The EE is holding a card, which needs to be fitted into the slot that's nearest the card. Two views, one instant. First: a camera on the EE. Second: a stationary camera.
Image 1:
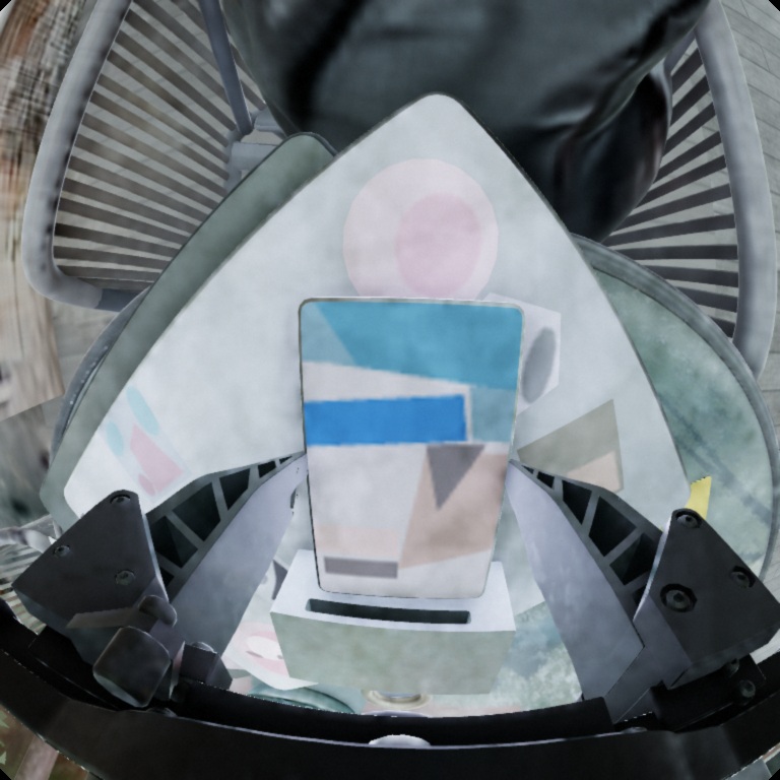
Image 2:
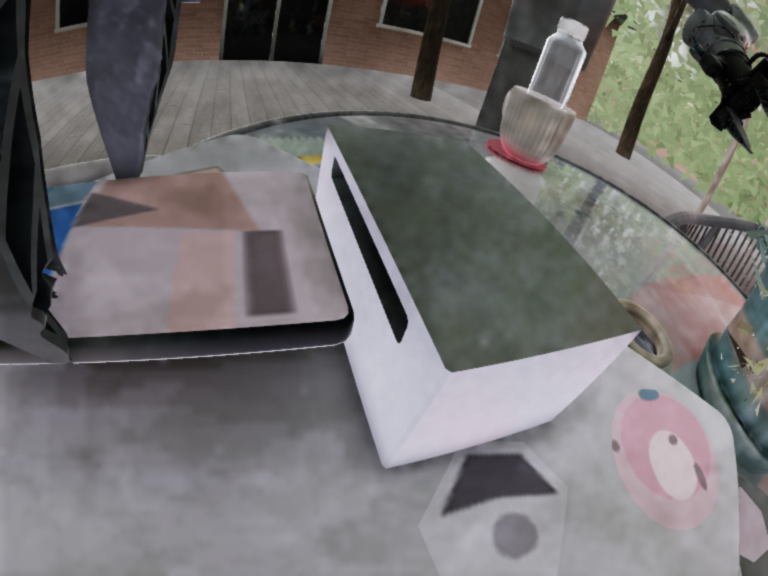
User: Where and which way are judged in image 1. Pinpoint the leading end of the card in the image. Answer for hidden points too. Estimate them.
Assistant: [401, 593]
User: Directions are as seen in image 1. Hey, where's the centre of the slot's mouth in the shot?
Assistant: [387, 614]
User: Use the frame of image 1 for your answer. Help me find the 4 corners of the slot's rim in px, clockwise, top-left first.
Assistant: [308, 597], [470, 610], [471, 624], [303, 610]
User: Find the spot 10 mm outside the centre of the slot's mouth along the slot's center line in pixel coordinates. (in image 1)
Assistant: [387, 597]
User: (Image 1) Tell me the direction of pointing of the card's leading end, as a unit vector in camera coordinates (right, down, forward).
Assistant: [-0.02, 0.96, 0.27]
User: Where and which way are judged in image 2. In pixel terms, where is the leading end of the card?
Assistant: [324, 236]
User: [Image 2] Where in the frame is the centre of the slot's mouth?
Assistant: [358, 226]
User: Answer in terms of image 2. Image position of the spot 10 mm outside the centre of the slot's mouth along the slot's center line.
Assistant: [316, 226]
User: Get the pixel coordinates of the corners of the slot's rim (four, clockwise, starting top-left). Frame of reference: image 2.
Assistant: [334, 155], [409, 321], [398, 346], [330, 176]
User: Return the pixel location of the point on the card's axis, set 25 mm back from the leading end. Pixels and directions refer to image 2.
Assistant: [223, 240]
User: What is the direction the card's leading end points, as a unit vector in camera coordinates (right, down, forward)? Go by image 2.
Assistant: [0.93, -0.06, 0.36]
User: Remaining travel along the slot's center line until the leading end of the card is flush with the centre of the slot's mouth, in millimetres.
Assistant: 6.4 mm
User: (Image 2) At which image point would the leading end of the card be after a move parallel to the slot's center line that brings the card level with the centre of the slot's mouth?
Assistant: [349, 236]
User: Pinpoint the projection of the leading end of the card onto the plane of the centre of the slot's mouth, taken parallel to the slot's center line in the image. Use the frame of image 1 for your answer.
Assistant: [400, 603]
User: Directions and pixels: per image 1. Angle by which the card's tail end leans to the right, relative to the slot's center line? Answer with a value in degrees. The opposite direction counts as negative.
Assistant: 0
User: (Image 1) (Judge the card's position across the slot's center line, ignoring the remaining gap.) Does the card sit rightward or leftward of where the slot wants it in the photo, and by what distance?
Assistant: Rightward, 4.8 mm
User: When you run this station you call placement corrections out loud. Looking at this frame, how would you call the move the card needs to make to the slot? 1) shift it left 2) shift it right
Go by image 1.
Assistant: 1
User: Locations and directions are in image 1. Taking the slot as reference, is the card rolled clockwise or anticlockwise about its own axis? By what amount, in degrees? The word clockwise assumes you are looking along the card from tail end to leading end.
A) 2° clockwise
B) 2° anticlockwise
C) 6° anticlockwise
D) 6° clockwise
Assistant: B
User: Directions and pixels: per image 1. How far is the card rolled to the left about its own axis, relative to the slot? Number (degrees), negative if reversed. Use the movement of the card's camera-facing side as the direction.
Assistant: -2
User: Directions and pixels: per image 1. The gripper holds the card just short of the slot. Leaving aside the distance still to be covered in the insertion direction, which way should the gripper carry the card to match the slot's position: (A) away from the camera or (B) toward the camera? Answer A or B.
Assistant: B
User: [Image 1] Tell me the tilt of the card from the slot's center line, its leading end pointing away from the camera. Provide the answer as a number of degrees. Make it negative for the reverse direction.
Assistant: -1
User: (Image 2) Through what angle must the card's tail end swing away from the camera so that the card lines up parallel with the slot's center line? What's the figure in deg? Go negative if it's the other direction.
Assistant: 0
